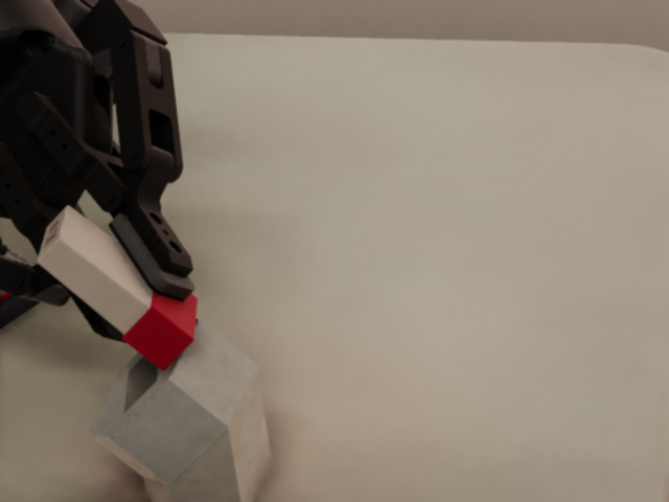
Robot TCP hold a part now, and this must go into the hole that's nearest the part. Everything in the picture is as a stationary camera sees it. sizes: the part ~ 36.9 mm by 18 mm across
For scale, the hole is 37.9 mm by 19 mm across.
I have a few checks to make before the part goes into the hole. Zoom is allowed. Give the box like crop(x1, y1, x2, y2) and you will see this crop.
crop(10, 200, 290, 480)
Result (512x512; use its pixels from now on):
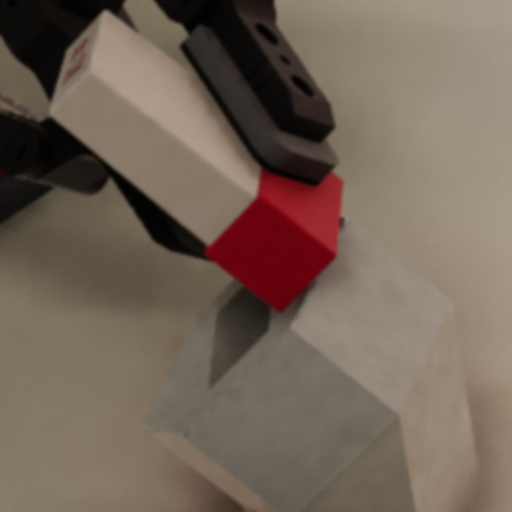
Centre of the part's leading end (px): (313, 246)
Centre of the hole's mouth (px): (242, 321)
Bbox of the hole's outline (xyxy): [207, 254, 274, 391]
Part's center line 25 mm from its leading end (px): (221, 174)
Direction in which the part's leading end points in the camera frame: [0.74, 0.61, 0.29]
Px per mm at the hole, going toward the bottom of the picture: 4.7
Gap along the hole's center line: 1 mm
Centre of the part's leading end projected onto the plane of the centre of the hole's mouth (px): (318, 250)

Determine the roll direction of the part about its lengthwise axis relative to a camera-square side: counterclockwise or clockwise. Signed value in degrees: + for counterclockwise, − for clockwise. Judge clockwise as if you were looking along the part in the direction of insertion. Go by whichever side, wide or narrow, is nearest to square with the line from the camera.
-22.0

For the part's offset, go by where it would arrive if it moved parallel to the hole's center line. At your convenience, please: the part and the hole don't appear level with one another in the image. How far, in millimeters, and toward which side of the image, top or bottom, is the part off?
Toward the top, 22 mm

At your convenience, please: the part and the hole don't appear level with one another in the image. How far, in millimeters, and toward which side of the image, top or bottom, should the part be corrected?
Toward the bottom, 22 mm

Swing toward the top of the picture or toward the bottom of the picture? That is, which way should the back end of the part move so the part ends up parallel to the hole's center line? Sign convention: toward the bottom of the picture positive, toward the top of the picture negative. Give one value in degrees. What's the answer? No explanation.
-0.8

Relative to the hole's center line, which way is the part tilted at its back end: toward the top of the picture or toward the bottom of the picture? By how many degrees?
0.8° down

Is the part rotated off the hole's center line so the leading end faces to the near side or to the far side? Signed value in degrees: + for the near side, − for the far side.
0.3

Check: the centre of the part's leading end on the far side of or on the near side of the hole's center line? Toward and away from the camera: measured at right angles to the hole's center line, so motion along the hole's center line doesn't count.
Near side

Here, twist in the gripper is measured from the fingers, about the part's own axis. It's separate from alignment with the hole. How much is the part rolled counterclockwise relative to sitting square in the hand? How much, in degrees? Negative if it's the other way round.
-1.4
